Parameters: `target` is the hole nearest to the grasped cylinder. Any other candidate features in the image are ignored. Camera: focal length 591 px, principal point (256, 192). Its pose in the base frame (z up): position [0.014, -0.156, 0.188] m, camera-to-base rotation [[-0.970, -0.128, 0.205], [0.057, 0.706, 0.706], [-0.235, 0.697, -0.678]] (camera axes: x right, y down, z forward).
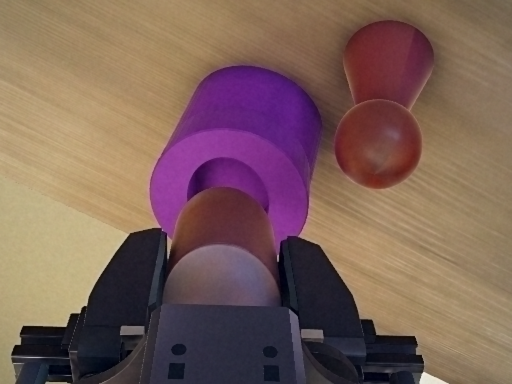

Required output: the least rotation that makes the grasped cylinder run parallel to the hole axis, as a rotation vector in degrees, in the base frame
[-7, 8, 1]
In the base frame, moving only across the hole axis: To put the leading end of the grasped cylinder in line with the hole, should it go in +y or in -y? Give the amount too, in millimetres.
12.3 mm +y
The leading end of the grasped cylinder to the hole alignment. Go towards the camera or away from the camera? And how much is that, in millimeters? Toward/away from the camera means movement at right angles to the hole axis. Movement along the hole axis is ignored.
14.1 mm away
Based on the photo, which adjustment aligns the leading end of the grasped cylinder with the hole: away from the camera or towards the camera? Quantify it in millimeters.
14.1 mm away
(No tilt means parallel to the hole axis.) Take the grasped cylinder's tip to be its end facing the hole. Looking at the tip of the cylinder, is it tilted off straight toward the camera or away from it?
Away
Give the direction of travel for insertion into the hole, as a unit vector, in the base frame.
[0.14, 0.26, -0.96]
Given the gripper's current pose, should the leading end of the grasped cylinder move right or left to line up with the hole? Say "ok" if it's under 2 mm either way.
Left
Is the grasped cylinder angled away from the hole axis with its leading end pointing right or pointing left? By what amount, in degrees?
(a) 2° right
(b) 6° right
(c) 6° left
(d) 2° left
c
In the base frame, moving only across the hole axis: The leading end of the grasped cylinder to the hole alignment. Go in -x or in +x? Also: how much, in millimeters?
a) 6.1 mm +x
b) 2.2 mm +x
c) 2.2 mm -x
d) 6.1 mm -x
a
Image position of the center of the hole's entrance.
(228, 202)
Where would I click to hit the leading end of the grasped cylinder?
(224, 242)
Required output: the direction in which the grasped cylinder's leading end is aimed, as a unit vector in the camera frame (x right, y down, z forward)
[-0.03, -0.40, 0.92]
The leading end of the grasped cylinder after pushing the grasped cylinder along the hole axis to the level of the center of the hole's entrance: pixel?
(242, 176)
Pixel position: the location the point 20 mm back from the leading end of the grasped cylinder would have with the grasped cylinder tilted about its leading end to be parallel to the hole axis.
(214, 279)
